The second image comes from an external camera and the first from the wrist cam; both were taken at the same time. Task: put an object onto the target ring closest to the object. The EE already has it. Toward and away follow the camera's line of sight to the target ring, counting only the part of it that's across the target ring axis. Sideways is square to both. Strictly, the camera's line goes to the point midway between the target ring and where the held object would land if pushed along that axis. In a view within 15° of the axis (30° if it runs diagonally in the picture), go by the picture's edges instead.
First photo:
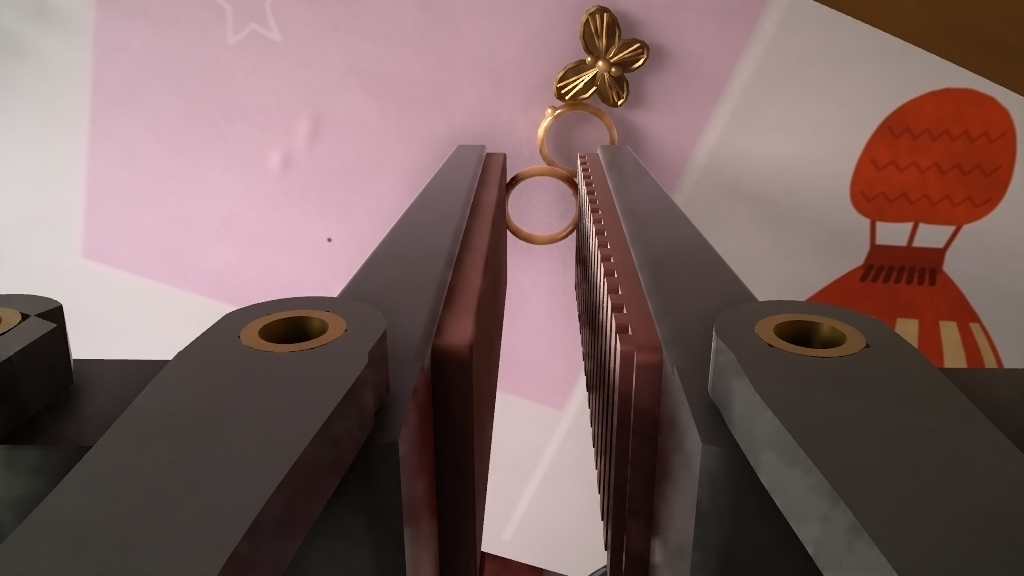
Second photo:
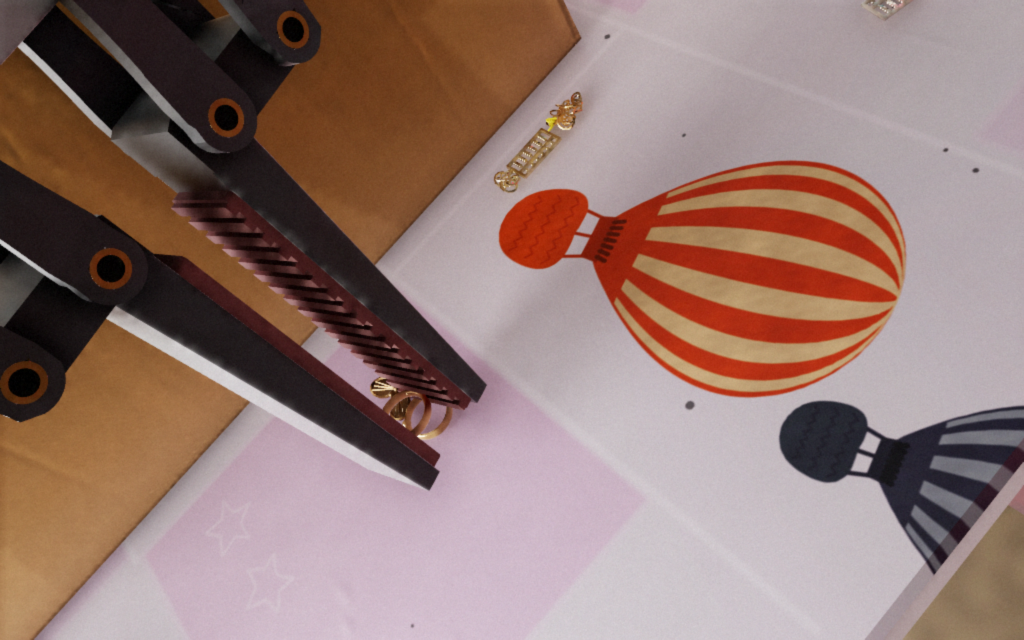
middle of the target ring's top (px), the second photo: [424, 413]
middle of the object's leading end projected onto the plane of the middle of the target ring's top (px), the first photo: [547, 171]

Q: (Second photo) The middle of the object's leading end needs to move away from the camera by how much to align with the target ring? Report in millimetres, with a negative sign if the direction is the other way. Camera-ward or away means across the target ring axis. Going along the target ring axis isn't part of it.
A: +6.0

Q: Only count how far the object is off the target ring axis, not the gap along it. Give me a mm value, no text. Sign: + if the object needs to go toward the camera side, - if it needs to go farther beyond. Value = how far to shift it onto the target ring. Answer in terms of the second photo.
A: -6.0
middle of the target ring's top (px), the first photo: [574, 142]

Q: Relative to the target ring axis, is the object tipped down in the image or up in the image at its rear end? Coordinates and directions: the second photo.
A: up

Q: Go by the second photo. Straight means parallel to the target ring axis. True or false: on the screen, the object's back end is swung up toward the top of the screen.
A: True
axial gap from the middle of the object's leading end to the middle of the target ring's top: 11.0 mm
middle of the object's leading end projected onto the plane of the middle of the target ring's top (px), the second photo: [432, 435]
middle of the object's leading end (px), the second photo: [408, 416]
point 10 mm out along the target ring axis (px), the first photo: [573, 168]
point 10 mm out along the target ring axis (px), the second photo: [403, 395]
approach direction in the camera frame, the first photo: [0.08, -0.54, 0.84]
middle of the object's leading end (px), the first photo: [544, 201]

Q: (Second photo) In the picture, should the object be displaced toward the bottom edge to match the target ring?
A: No

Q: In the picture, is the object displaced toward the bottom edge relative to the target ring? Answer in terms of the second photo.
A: Yes

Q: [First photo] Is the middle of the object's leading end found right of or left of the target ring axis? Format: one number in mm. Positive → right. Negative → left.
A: -3.9

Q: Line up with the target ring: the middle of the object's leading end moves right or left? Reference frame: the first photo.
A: right

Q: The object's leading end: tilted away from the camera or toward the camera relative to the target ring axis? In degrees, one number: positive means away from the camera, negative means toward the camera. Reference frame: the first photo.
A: +1
